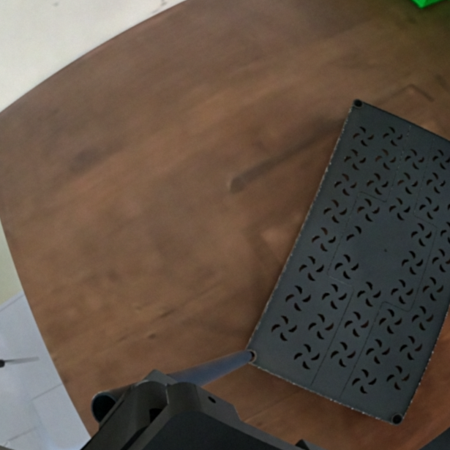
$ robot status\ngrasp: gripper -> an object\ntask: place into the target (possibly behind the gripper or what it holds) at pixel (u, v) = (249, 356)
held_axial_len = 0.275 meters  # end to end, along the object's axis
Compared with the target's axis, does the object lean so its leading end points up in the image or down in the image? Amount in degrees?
0 degrees
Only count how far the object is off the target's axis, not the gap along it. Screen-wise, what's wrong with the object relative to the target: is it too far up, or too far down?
It's too far up on the screen.
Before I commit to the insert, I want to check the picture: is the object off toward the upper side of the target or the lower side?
It's off toward the upper side in the picture.
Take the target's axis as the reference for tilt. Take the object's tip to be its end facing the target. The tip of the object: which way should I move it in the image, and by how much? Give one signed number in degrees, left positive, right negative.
9°
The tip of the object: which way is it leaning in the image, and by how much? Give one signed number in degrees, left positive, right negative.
-9°
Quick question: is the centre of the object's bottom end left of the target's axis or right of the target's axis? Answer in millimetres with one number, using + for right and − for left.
-2
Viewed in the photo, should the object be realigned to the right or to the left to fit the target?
Right
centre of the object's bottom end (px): (246, 355)
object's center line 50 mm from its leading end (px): (235, 360)
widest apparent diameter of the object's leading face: 11 px
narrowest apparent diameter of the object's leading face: 11 px
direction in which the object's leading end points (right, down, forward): [0.29, 0.23, 0.93]
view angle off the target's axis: 6 degrees
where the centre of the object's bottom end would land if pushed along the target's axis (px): (247, 353)
